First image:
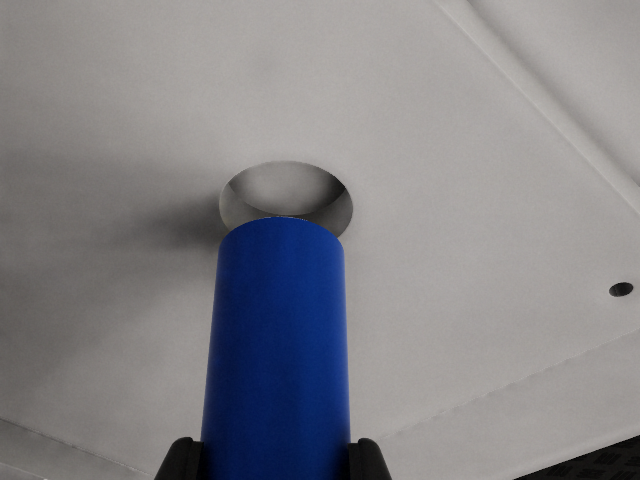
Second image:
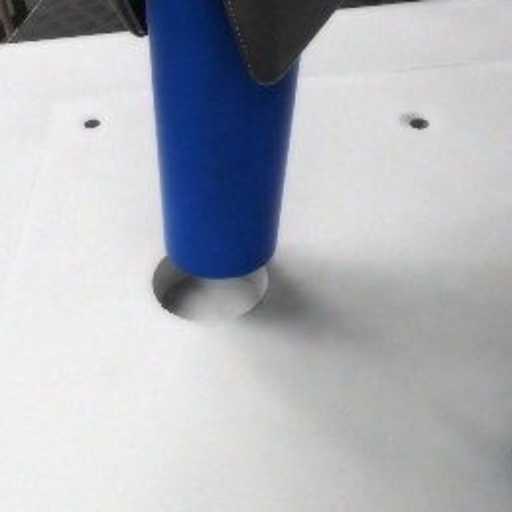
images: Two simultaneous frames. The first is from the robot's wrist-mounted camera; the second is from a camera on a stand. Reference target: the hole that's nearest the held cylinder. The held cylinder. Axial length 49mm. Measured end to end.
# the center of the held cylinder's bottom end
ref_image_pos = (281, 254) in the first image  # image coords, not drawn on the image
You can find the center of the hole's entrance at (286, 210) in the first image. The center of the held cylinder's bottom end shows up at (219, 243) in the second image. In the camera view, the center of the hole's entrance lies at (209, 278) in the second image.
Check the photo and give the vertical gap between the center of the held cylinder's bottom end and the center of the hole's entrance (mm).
5.8 mm
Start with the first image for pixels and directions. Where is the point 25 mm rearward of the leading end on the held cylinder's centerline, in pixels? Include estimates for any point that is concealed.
(275, 442)
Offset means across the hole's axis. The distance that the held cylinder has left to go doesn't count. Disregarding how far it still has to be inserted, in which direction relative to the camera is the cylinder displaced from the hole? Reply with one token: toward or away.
away
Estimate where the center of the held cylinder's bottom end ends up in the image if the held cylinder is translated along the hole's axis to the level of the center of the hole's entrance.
(283, 220)
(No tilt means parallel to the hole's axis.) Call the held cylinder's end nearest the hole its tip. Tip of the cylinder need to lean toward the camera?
No
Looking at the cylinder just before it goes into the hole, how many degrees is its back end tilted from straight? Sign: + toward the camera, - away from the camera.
-2.9°
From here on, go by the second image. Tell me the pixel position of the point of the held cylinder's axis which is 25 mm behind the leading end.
(224, 57)
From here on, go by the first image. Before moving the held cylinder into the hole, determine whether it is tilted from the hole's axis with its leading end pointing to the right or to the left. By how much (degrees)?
left, 0.8 degrees
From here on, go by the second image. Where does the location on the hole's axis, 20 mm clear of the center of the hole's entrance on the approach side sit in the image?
(205, 161)
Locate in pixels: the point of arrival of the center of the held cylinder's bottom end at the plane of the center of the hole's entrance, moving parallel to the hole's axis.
(219, 272)
